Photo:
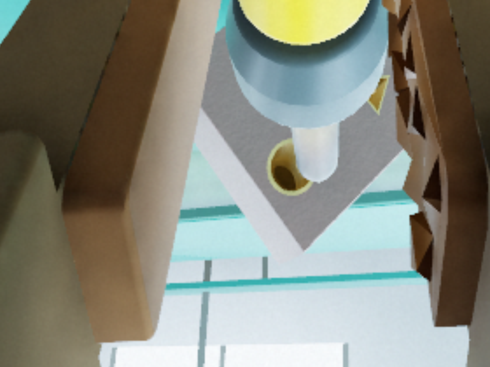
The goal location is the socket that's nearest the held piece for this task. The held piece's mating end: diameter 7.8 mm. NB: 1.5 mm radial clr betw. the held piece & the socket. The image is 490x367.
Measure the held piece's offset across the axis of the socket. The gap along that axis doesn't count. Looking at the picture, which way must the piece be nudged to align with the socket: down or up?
Up
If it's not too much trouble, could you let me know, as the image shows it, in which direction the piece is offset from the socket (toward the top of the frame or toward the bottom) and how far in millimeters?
Toward the bottom of the frame, 7.4 mm
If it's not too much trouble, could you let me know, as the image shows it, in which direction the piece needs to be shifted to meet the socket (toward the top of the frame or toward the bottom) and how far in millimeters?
Toward the top of the frame, 7.4 mm
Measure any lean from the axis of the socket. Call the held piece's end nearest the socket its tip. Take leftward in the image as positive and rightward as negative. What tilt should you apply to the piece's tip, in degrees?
10.0°
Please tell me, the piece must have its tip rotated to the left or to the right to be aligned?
To the left.
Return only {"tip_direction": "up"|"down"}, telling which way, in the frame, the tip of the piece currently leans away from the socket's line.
{"tip_direction": "down"}
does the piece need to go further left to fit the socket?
yes
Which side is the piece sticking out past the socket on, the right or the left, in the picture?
right
